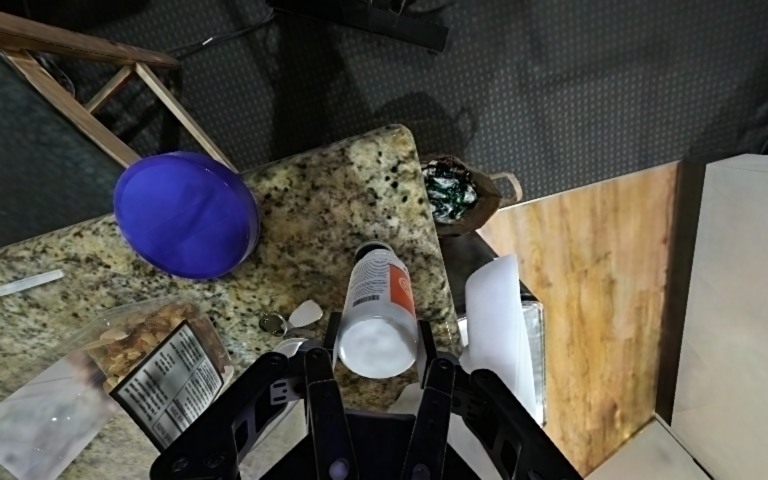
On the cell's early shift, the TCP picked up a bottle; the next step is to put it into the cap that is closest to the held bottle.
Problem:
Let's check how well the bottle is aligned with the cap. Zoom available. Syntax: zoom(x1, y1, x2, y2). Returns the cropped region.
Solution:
zoom(270, 210, 440, 380)
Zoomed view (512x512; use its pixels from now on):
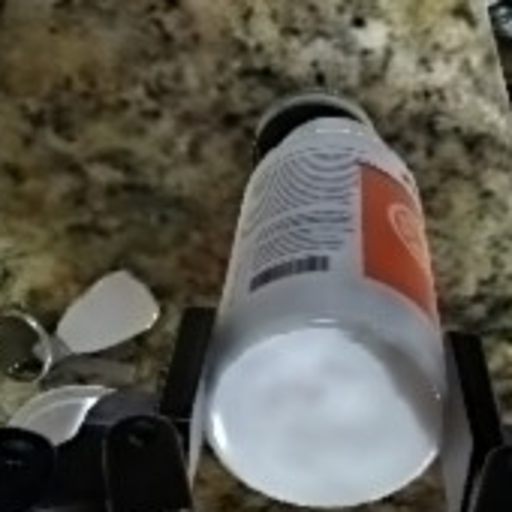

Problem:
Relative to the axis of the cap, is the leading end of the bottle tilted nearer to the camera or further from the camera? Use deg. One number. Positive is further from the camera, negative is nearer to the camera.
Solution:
-1

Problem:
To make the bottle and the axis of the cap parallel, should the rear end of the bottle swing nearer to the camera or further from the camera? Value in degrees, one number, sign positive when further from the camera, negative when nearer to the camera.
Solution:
-1

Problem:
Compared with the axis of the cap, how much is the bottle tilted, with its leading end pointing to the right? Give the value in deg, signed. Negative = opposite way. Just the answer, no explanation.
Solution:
1

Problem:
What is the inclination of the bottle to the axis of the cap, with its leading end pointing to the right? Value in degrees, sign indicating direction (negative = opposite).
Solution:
1

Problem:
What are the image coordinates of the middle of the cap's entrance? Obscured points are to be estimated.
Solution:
[315, 161]

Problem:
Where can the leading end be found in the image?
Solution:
[333, 170]

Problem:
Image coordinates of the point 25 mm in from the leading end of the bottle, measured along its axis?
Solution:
[332, 213]

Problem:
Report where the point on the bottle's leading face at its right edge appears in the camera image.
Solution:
[392, 172]

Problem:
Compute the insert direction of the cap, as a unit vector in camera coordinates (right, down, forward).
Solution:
[-0.01, -0.37, 0.93]

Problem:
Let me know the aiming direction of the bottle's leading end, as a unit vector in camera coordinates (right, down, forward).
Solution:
[0.00, -0.39, 0.92]

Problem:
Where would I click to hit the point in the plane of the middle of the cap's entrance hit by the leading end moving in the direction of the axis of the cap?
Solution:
[333, 163]

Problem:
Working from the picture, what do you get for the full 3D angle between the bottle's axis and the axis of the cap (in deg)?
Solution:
1°
